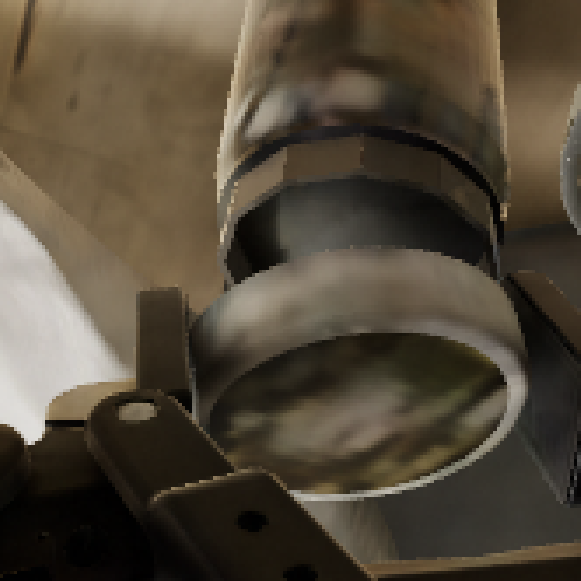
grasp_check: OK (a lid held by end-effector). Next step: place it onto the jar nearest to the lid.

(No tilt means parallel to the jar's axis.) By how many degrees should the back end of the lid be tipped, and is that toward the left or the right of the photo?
11°, toward the left.
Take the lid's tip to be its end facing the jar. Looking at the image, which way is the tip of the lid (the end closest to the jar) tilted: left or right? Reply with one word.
left
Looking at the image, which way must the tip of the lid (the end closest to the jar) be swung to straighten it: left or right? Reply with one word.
right
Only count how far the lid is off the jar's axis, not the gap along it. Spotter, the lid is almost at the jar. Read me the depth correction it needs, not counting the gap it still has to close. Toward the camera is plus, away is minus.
-2 mm
